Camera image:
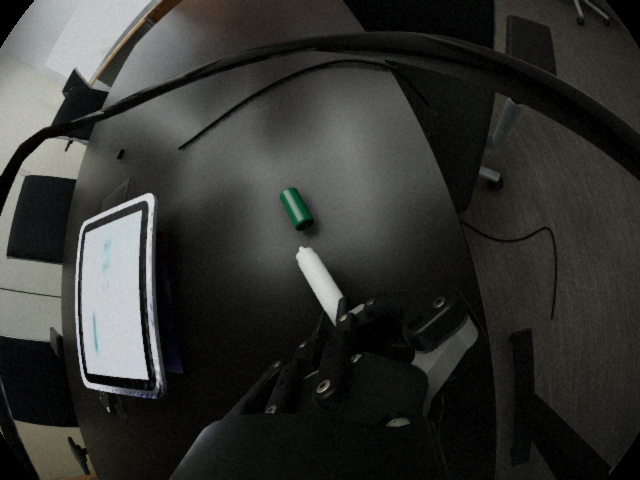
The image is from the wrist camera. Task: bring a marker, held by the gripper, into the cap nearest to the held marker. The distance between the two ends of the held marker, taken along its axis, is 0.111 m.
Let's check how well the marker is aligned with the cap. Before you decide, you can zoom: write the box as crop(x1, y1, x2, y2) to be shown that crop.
crop(240, 200, 360, 320)
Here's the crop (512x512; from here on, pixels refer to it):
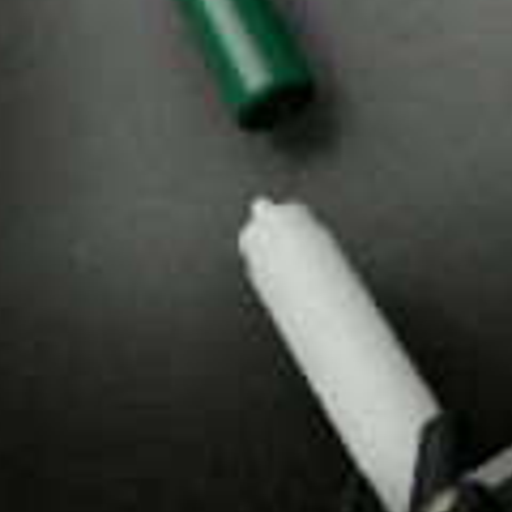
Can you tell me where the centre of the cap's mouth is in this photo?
(278, 108)
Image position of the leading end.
(258, 201)
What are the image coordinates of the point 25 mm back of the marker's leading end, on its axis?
(320, 305)
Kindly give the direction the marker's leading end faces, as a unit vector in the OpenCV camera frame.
[-0.48, -0.74, 0.48]
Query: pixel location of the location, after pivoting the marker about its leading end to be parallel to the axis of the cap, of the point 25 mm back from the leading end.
(316, 314)
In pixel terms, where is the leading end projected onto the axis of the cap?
(326, 197)
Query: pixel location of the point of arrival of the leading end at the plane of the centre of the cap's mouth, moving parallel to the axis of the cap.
(210, 107)
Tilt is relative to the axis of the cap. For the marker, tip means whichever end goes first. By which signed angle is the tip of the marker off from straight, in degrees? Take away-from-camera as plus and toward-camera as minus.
+7°
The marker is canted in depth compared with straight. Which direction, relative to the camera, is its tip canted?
Away from the camera
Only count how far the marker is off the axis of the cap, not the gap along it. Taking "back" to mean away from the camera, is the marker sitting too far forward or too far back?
too far forward
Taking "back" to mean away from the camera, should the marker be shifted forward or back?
back
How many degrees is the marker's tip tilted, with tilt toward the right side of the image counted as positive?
-3°
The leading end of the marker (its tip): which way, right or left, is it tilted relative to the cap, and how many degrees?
Left, 3°
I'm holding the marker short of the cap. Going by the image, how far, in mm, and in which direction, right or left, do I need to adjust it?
12 mm, right
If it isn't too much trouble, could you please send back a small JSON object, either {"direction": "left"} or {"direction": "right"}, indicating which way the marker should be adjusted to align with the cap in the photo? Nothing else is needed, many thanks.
{"direction": "right"}
